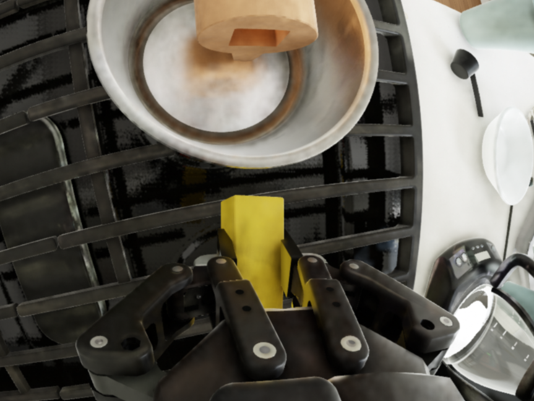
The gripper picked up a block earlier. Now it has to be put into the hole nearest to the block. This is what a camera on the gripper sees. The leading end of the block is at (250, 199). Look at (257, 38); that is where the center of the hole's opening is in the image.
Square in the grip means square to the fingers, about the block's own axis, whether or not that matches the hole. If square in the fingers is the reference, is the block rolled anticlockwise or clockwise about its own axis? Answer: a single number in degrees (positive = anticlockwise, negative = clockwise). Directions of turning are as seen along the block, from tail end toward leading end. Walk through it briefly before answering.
Across its leading end, its midline runs from (226, 198) to (273, 200)
Square in the fingers, that would run from (225, 198) to (275, 199)
So it's rolled about 10° clockwise
Final answer: -10

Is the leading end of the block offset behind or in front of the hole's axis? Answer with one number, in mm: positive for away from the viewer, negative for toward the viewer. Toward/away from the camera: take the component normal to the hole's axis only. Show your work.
Leading end at (250, 199), hole at (257, 38)
Gap along the axis ≈ 93.7 mm
Pushed straight in, it lands at (240, 31)
Its miss has a component of 7.6 px toward the viewer
Scale that way ≈ 0.59 px/mm
Offset = 7.6 / 0.59 = 12.9 mm
Final answer: -12.9

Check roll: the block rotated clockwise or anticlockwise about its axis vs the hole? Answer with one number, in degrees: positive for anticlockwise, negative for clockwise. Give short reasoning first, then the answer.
Across its leading end, its midline runs from (226, 198) to (273, 200)
Matched to the hole, that would run from (225, 198) to (275, 199)
So it's rolled about 10° clockwise
Final answer: -10

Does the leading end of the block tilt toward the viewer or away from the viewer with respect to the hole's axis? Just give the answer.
away
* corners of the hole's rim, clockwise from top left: (234, 28), (290, 30), (276, 46), (228, 45)
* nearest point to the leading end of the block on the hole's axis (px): (266, 194)
